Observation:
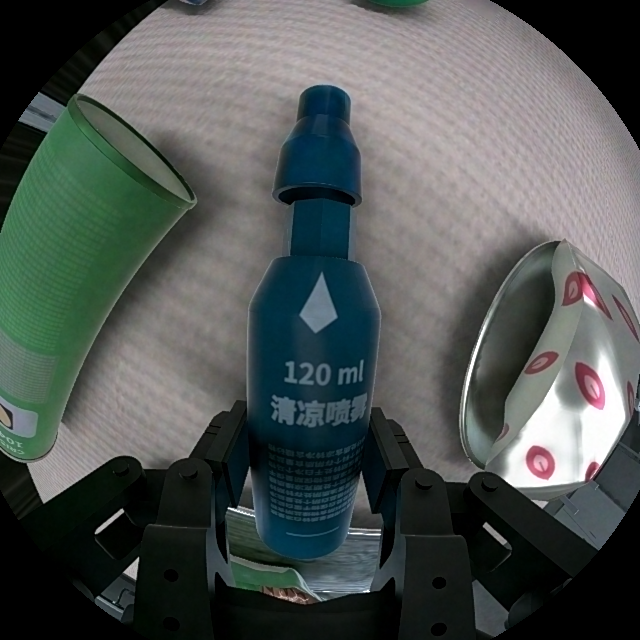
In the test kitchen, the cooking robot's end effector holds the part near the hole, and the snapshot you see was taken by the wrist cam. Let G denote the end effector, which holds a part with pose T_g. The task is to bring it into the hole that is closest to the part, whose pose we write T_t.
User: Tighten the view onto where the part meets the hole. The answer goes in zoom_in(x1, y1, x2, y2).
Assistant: zoom_in(120, 120, 510, 510)
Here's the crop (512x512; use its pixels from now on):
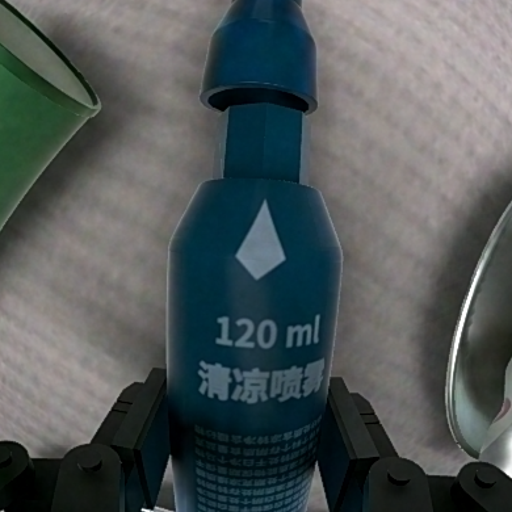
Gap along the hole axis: 3.4 mm
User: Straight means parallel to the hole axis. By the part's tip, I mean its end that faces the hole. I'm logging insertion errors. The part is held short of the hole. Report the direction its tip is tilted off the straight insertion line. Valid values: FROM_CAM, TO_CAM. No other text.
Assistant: FROM_CAM
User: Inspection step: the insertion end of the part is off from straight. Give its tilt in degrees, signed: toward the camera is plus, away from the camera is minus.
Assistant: -6°
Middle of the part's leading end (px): (264, 120)
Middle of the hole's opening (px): (258, 104)
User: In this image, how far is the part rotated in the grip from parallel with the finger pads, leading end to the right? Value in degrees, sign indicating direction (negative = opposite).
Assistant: 0
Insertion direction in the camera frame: [0.07, -0.98, -0.18]
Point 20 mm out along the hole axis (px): (252, 183)
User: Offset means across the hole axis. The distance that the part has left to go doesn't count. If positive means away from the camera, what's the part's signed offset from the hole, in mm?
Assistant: +2.5 mm
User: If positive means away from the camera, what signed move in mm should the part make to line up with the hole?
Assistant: -2.5 mm
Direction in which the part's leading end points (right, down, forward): [0.07, -0.99, -0.08]
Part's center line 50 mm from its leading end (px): (251, 319)
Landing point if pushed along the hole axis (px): (265, 107)
